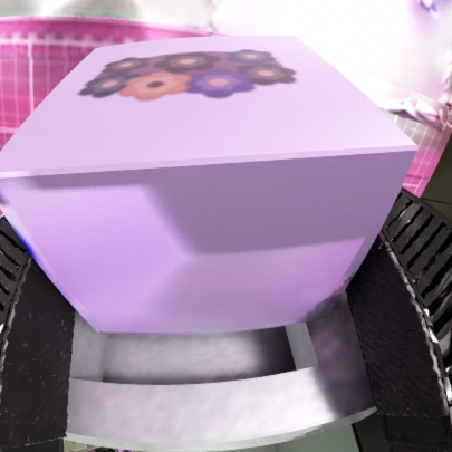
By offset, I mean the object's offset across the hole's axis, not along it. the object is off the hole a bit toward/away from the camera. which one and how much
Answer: away, 9.9 mm

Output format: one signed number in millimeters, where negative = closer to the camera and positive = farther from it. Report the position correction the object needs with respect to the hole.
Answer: -9.9

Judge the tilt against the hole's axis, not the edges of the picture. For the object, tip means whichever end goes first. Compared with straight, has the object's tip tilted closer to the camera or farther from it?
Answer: Farther from the camera.

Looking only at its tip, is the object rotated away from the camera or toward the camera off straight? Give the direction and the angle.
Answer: Away from the camera, 8.7°

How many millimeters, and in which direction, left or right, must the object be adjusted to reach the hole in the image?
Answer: 10.0 mm, left

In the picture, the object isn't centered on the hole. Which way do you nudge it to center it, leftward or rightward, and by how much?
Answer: Leftward, 10.0 mm
